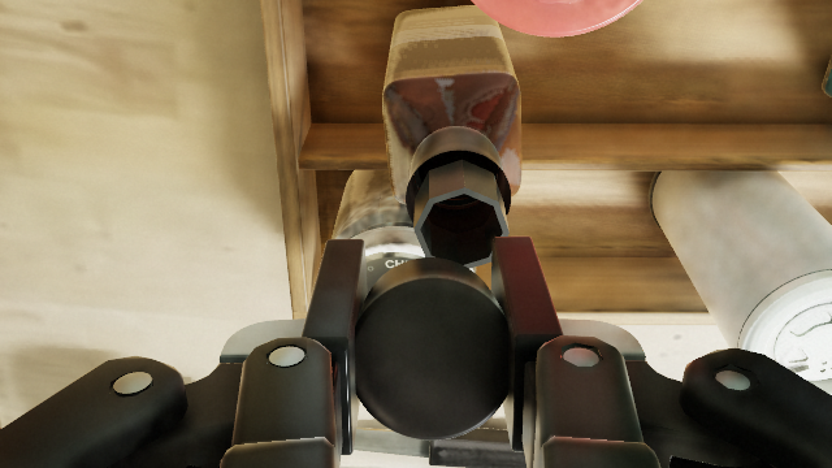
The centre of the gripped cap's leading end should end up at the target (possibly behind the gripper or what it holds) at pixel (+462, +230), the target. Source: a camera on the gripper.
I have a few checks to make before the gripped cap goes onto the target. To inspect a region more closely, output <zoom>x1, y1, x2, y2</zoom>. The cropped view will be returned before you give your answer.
<zoom>200, 58, 610, 468</zoom>
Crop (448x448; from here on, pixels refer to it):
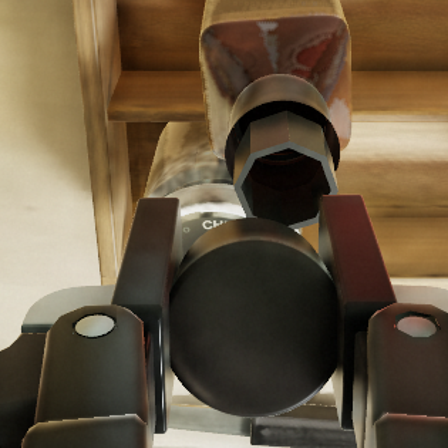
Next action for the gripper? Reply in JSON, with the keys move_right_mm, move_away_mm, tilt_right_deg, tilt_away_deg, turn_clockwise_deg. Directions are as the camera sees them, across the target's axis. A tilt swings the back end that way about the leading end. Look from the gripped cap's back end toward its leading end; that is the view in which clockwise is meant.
{"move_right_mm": 7.2, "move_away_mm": 0.1, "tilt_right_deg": -1, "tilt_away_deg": 19, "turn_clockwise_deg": 0}
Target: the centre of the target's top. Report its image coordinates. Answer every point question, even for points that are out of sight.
(286, 188)
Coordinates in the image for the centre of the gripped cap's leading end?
(251, 293)
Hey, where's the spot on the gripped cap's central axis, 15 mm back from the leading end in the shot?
(252, 321)
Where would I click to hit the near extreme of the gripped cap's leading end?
(247, 217)
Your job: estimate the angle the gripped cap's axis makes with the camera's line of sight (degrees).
16.1
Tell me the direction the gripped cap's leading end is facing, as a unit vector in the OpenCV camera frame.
[0.01, -0.16, 0.99]
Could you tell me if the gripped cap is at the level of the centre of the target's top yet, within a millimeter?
no
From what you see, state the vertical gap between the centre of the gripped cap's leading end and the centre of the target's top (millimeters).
37
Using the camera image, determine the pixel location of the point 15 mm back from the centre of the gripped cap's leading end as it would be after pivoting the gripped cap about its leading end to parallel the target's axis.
(251, 350)
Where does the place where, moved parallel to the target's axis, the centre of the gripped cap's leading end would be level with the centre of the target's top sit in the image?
(251, 189)
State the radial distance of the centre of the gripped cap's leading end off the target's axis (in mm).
7
